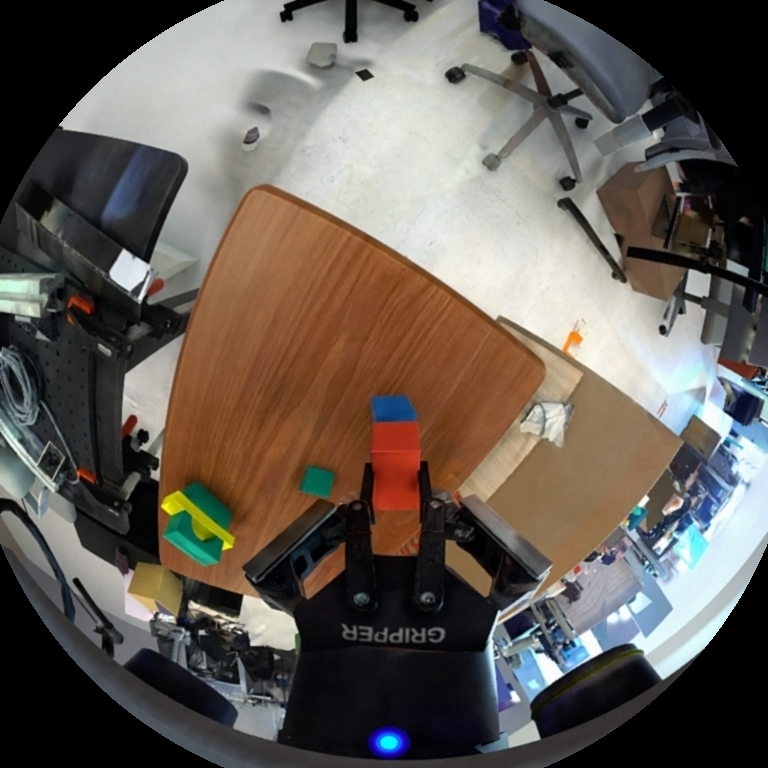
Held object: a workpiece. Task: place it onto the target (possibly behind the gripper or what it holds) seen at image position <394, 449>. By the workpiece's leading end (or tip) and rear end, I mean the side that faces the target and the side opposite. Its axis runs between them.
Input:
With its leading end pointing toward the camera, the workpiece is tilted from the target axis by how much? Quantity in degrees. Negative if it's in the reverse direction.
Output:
1
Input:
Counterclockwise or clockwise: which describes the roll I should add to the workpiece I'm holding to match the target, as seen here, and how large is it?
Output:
Clockwise, 6°.
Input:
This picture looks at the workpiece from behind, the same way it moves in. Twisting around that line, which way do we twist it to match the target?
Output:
Clockwise.
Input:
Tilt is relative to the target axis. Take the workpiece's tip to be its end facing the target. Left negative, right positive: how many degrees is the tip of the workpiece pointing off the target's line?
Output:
13°
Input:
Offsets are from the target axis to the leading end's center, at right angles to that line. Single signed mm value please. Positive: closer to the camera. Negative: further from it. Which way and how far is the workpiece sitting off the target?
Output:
2
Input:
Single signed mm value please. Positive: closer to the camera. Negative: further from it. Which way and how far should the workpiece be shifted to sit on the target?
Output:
-2
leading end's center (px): (396, 453)
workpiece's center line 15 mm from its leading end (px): (396, 468)
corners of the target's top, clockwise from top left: (376, 416), (417, 413), (409, 476), (374, 479)
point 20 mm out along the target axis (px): (400, 466)
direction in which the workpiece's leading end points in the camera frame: [0.03, -0.50, 0.86]
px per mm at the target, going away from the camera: 1.0
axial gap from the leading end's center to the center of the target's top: 7 mm
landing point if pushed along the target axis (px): (394, 447)
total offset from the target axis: 2 mm
